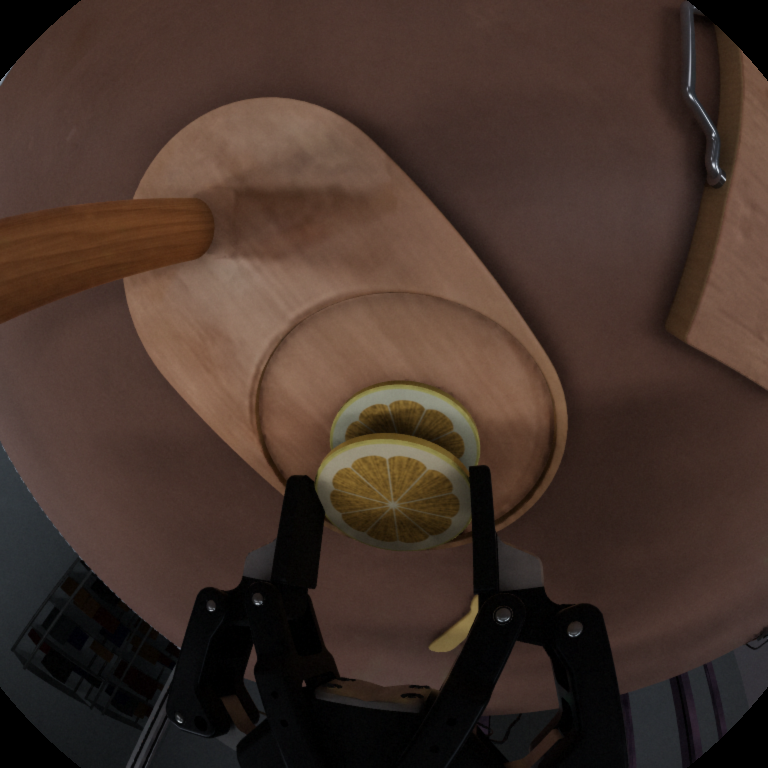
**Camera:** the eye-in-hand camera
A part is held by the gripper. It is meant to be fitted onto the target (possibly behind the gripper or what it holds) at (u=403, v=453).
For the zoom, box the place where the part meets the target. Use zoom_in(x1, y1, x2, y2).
zoom_in(300, 360, 540, 600)
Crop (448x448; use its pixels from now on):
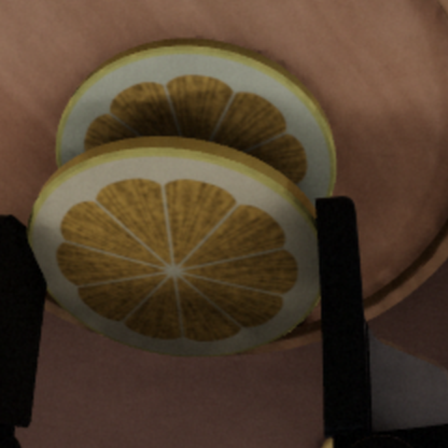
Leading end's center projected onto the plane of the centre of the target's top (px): [186, 206]
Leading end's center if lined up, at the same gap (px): [183, 223]
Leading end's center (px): [177, 255]
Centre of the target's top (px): [193, 175]
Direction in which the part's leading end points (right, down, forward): [0.16, -0.46, 0.88]
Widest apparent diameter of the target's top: 283 px
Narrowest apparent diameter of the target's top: 220 px

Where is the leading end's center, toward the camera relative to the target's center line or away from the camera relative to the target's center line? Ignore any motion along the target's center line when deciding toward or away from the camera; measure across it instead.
Away
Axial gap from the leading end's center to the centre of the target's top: 15 mm
